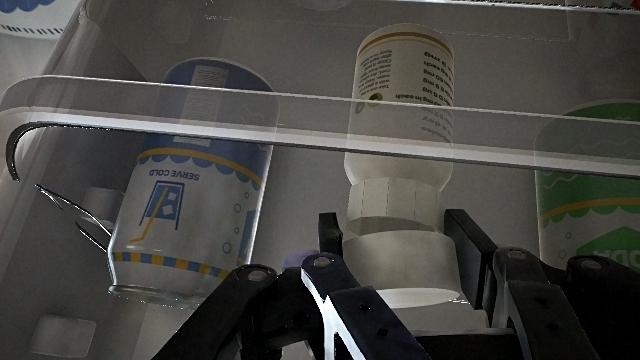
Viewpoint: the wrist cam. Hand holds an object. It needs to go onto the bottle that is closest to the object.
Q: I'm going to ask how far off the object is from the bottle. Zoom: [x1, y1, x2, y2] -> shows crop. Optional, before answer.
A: [290, 160, 490, 360]
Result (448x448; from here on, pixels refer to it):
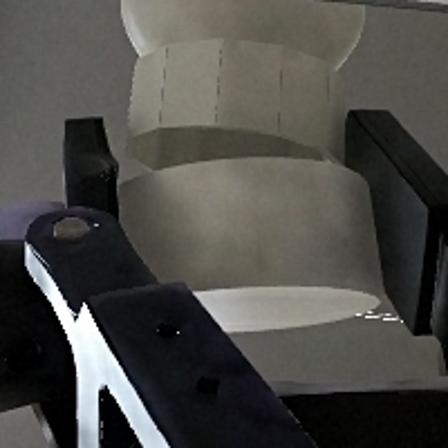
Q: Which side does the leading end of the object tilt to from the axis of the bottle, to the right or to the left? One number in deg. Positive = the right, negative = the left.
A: -10
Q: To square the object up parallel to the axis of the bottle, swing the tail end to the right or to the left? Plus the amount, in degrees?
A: left, 10°
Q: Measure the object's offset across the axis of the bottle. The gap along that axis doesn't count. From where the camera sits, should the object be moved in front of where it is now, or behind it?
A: behind
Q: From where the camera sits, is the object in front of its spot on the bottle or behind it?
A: in front
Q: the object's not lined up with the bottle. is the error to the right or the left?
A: to the right
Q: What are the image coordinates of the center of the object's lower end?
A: (231, 198)
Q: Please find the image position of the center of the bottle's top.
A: (230, 161)
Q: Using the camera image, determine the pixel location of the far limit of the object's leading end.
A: (229, 230)
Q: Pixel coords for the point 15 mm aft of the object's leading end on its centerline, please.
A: (240, 289)
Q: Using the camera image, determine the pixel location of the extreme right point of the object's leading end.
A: (366, 190)
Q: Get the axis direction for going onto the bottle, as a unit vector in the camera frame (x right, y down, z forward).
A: [0.14, -0.92, 0.37]
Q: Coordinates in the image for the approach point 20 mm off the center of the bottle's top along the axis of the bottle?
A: (221, 276)
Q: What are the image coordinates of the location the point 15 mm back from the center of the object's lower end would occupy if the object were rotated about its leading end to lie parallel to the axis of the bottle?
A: (224, 289)
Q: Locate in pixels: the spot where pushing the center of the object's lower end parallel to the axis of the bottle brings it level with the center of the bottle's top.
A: (234, 153)
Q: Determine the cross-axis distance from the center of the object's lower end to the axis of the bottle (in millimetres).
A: 5.5 mm
